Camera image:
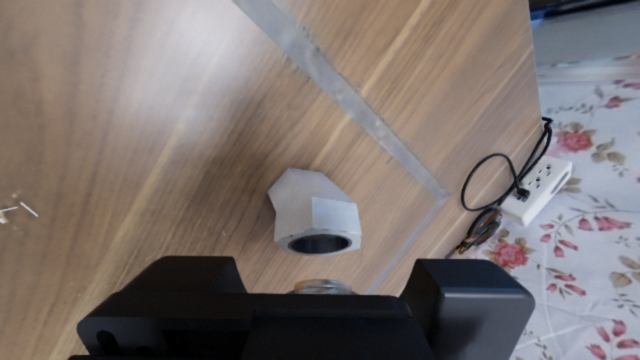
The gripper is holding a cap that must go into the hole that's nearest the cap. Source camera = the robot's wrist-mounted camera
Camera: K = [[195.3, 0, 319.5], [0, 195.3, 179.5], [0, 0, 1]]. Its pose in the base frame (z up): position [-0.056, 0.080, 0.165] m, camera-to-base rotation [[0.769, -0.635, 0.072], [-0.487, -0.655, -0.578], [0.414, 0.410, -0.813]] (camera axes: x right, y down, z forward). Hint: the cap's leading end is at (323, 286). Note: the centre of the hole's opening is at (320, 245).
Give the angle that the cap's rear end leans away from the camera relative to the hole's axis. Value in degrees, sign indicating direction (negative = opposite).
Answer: -5

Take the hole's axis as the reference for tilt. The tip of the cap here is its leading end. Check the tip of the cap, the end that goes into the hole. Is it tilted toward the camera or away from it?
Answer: Away from it

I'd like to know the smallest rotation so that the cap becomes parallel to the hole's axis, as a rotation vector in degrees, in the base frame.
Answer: [5, 1, 4]

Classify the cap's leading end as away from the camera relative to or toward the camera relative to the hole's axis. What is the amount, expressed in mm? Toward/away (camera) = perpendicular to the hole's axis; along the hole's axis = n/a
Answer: Can't tell exactly from this view: somewhere between 4.0 mm toward and 7.0 mm away. I'd look again from closer, or from another side.

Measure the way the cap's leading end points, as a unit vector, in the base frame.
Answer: [0.55, 0.11, -0.83]
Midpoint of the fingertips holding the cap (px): (321, 295)
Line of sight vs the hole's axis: 73°
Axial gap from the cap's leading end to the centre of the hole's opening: 28.0 mm
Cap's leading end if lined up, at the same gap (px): (322, 285)
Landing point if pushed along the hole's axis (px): (321, 246)
